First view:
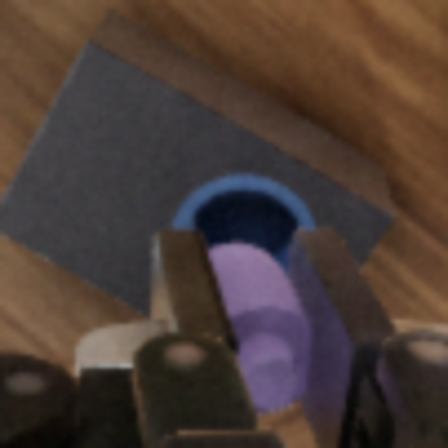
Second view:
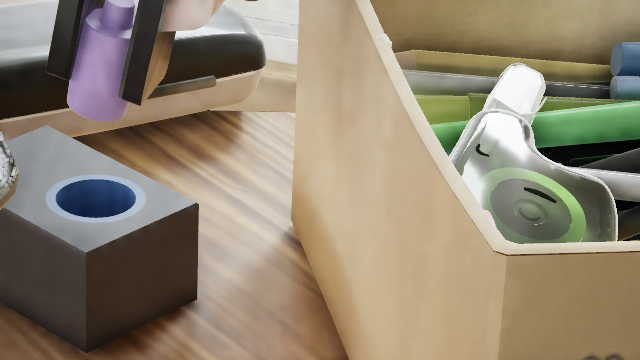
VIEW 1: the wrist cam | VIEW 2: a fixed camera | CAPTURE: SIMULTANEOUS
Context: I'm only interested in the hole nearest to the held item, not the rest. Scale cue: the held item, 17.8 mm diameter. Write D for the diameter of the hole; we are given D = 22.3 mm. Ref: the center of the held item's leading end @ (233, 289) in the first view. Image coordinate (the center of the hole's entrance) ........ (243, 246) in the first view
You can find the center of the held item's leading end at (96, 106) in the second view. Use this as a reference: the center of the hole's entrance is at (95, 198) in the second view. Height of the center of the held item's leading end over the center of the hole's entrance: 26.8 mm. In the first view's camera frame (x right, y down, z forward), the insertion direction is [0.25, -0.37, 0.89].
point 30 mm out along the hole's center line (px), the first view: (236, 316)
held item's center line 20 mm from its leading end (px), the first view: (254, 344)
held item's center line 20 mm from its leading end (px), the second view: (110, 43)
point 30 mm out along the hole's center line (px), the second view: (95, 101)
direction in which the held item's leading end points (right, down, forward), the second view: [-0.24, 0.84, 0.49]
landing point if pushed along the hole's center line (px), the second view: (96, 192)
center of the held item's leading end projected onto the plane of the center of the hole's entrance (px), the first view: (240, 230)

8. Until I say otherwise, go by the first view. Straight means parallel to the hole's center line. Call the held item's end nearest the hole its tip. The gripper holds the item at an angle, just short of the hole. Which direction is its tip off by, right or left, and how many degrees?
Left, 12 degrees

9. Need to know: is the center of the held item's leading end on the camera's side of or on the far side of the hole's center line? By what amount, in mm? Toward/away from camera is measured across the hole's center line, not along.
3 mm to the camera's side

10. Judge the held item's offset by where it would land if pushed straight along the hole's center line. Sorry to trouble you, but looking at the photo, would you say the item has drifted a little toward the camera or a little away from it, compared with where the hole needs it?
toward

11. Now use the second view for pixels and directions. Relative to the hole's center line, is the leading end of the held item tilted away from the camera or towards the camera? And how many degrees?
3 degrees away
